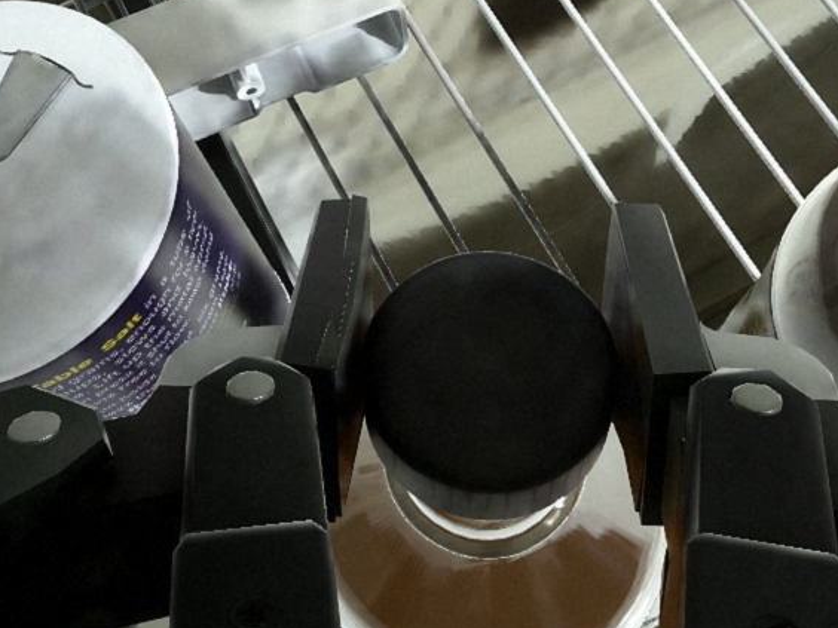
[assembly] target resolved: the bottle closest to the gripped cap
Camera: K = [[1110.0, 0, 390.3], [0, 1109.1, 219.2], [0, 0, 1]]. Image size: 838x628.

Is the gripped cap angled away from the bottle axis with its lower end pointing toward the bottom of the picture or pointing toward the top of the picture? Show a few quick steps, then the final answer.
Lower end at (486, 398)
10 mm back along its center line: (488, 366)
If it were straight, that would be at (486, 378)
The difference has a component of 12.0 px toward the top of the picture
At about 8.54 px/mm, that's 12.0 / 8.54 = 1.4 mm
Its top leans asin(1.4 / 10) = 8° that way, so its lower end points toward the bottom of the picture
Answer: Down

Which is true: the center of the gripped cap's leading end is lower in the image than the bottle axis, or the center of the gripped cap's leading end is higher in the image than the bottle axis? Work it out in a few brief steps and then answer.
Lower end at (486, 398), bottle at (484, 436)
Gap along the axis ≈ 13.6 mm
Pushed straight on, it lands at (486, 420)
Its miss has a component of 15.9 px toward the top of the picture
Scale that way ≈ 7.46 px/mm
Offset = 15.9 / 7.46 = 2.1 mm
Answer: Higher

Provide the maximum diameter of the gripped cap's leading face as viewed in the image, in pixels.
248

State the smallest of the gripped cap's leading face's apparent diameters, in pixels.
232

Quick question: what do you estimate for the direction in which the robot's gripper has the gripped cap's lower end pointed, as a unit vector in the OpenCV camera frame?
[0.05, 0.50, 0.87]
